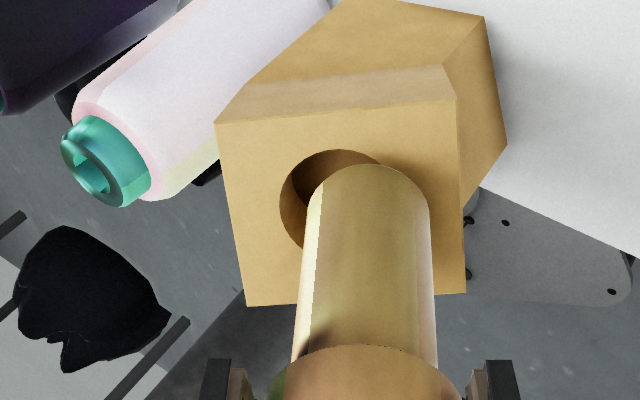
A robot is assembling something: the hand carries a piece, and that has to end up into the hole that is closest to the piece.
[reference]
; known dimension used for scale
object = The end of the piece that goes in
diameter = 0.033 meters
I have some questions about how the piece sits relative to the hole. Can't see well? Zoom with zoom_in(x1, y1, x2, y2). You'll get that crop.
zoom_in(180, 60, 520, 400)
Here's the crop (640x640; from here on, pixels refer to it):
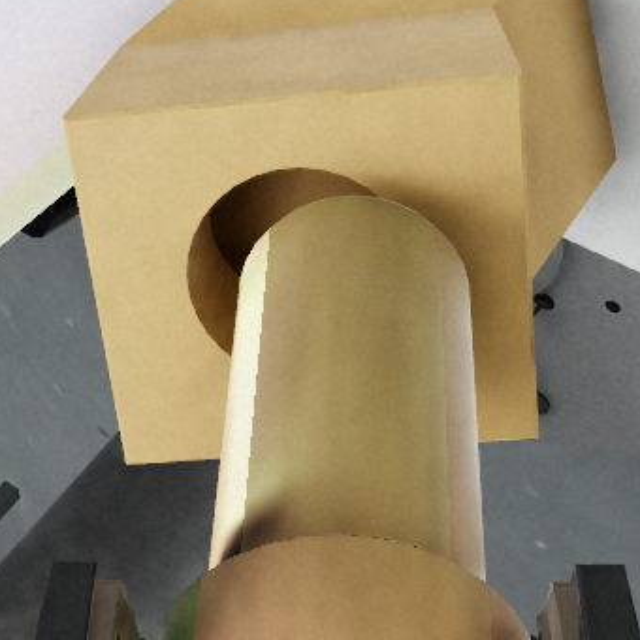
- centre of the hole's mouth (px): (301, 277)
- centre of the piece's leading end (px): (353, 288)
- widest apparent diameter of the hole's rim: 230 px
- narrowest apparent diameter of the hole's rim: 210 px
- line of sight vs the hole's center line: 23.2°
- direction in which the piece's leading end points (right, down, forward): [0.07, -0.53, 0.85]
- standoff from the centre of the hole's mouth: 3.3 mm
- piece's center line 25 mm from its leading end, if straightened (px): (351, 366)
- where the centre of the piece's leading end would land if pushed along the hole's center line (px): (354, 279)
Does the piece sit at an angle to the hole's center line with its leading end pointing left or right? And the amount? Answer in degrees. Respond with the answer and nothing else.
0.7° left
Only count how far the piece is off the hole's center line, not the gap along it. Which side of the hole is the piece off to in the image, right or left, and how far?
Right, 7.9 mm
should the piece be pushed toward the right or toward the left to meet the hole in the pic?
toward the left
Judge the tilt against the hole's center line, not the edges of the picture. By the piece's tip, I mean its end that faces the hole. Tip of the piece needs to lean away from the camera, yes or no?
Yes
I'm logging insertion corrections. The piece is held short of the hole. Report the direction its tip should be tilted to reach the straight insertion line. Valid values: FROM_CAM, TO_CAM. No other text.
FROM_CAM
